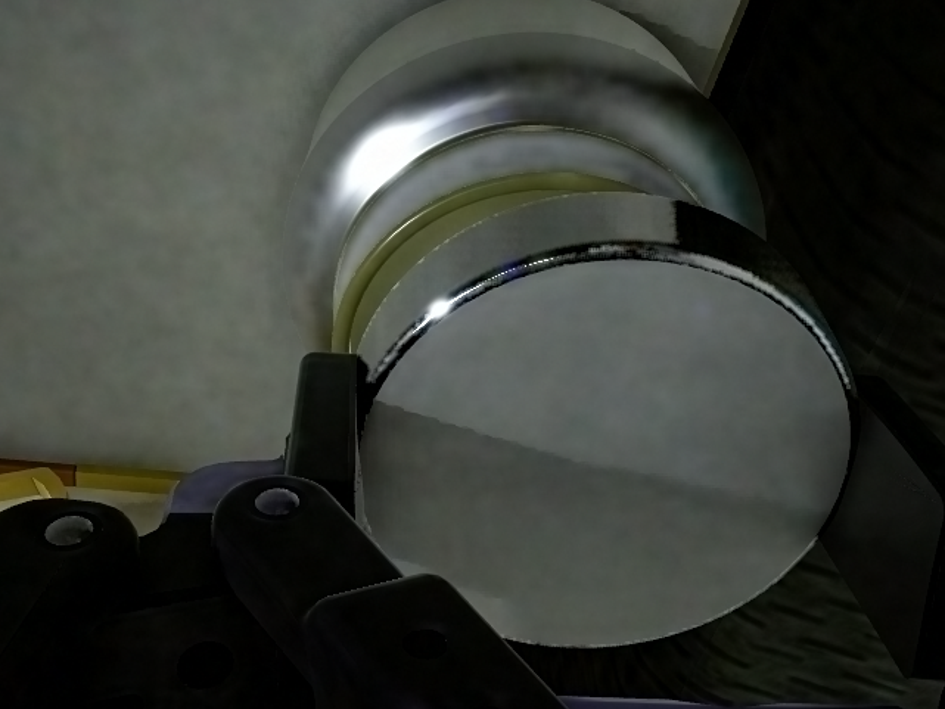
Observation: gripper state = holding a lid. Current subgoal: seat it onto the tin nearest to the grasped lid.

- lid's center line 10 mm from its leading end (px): [599, 453]

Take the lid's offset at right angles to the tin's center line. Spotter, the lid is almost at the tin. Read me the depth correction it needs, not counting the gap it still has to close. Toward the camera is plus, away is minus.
-4.4 mm

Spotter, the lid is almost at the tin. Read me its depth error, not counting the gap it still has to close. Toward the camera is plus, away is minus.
+4.4 mm
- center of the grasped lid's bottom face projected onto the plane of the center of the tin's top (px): [573, 331]

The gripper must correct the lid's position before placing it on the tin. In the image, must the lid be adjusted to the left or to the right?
To the left

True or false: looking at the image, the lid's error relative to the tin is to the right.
True
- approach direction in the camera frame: [-0.01, -0.53, 0.85]
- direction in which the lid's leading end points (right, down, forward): [-0.02, -0.53, 0.85]
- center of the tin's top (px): [538, 362]

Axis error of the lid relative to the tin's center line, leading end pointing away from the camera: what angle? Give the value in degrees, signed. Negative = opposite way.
0
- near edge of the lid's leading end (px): [552, 195]
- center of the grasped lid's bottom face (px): [588, 405]
